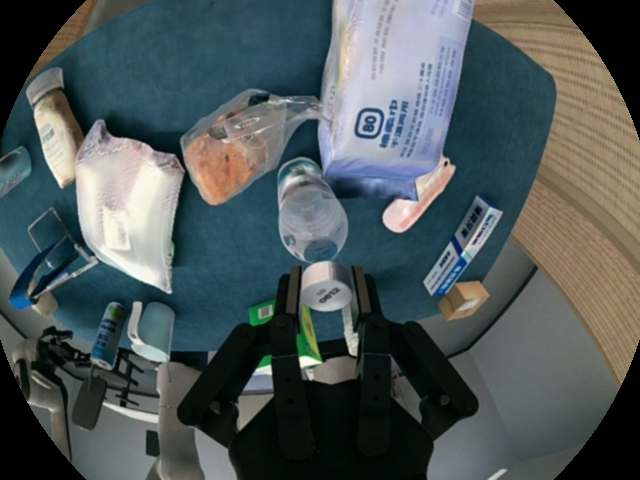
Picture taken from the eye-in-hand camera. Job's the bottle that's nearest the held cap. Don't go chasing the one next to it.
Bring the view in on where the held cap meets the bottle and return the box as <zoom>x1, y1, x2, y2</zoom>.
<zoom>280, 220, 380, 320</zoom>
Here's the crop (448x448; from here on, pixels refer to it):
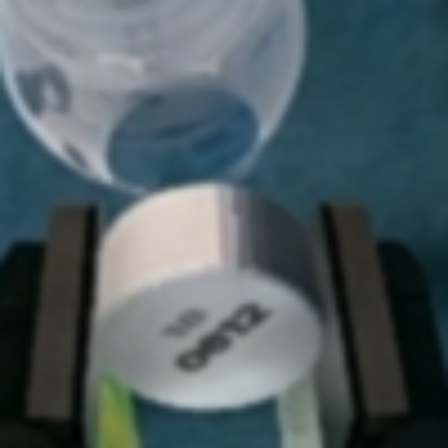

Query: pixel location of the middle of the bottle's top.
(200, 203)

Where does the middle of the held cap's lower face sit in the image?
(208, 258)

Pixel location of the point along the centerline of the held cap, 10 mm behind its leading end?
(210, 313)

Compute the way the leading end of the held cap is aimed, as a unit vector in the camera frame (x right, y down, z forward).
[-0.01, -0.62, 0.79]

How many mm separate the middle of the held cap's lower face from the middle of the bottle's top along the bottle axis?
14 mm

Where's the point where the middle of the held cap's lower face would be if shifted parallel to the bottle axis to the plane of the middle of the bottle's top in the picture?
(189, 189)

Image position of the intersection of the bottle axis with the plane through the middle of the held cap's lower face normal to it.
(219, 272)

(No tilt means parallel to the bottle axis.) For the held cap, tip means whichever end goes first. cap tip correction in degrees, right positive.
-10

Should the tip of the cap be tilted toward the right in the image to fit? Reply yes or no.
no

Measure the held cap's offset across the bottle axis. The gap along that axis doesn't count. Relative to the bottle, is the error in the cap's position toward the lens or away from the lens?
Toward the lens

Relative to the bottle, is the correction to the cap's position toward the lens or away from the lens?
Away from the lens

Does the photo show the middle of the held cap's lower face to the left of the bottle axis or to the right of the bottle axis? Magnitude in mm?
1 mm left

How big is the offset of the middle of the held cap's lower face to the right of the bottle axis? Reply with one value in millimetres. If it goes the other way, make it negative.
-1
